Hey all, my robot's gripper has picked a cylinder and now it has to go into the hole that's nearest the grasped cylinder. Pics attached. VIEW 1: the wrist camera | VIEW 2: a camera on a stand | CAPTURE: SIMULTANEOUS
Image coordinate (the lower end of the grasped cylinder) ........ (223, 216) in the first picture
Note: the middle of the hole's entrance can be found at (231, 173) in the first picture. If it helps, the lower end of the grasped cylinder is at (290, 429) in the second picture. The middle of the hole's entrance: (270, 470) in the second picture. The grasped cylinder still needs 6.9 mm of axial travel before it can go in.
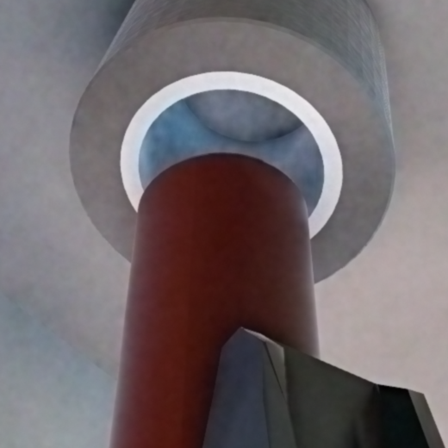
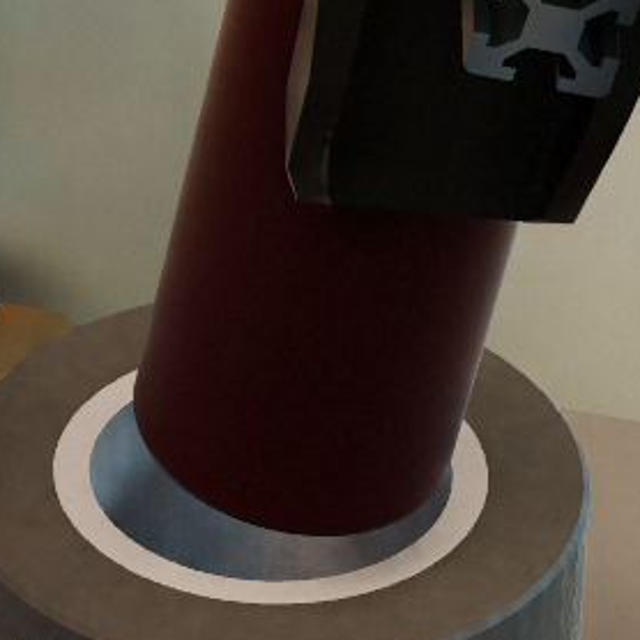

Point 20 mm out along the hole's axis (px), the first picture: (216, 244)
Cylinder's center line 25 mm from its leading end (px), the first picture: (221, 339)
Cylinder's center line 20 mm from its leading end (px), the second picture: (339, 246)
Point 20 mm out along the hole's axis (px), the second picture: (277, 274)
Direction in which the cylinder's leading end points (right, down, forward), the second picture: [-0.20, 0.76, 0.61]
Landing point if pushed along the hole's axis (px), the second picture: (288, 496)
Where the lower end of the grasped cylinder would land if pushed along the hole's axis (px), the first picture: (227, 193)
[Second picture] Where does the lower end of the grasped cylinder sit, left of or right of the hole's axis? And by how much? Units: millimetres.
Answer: Right, 1.5 mm
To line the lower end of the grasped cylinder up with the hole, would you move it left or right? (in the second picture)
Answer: Left
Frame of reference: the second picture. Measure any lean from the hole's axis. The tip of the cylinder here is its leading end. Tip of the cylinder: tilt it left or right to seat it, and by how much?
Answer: Right by 9.7°
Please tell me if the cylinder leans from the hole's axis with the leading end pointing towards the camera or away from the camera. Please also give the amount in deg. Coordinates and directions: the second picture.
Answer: Away, 4.8°
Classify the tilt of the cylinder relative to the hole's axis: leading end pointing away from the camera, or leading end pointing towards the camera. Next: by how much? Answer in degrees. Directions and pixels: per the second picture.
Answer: Away, 4.8°
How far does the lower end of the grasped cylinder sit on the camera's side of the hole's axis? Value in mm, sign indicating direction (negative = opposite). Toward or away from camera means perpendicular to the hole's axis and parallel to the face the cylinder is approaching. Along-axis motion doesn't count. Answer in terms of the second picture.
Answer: 3.5
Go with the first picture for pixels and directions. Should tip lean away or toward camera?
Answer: away
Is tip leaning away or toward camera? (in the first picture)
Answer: toward
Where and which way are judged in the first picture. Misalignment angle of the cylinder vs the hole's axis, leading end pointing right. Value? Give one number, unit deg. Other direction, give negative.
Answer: -7.2
